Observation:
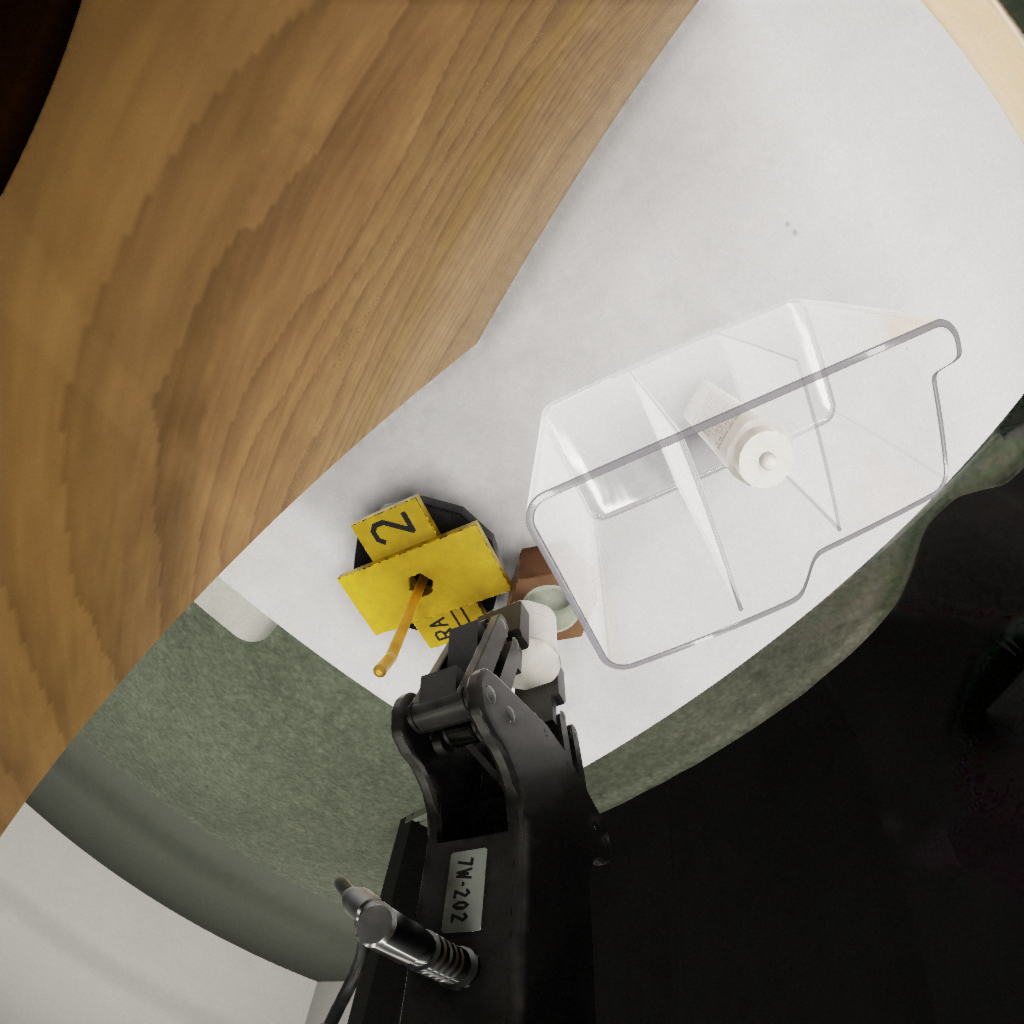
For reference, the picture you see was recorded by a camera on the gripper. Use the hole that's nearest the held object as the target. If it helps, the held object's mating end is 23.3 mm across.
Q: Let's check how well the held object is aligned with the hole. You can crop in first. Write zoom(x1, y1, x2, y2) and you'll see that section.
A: zoom(440, 520, 610, 690)
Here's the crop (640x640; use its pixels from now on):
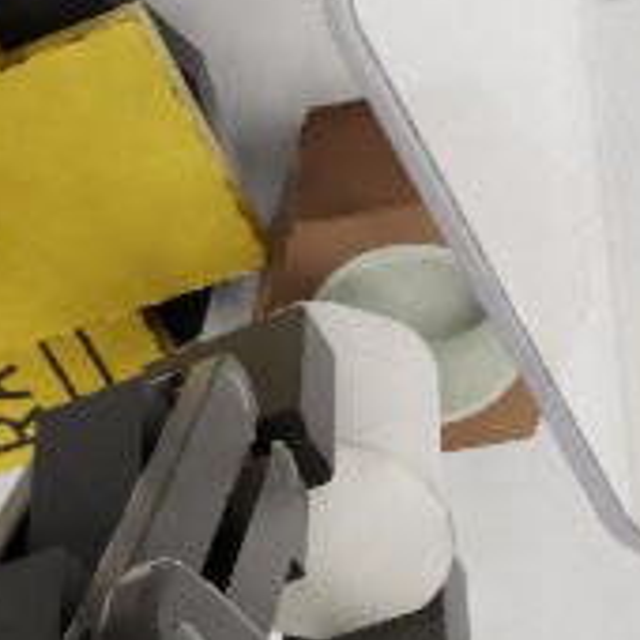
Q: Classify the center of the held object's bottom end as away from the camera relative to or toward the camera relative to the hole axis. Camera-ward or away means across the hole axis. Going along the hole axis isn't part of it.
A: toward
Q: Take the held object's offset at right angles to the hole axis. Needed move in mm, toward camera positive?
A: -4.5 mm
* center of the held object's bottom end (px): (330, 387)
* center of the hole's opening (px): (416, 338)
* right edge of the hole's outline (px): (519, 343)
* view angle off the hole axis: 35.8 degrees
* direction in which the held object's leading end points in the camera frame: [0.06, -0.43, 0.90]
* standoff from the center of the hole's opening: 16.4 mm
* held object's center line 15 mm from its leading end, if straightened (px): (322, 475)
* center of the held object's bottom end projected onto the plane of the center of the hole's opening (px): (338, 302)
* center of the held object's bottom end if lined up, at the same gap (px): (413, 424)
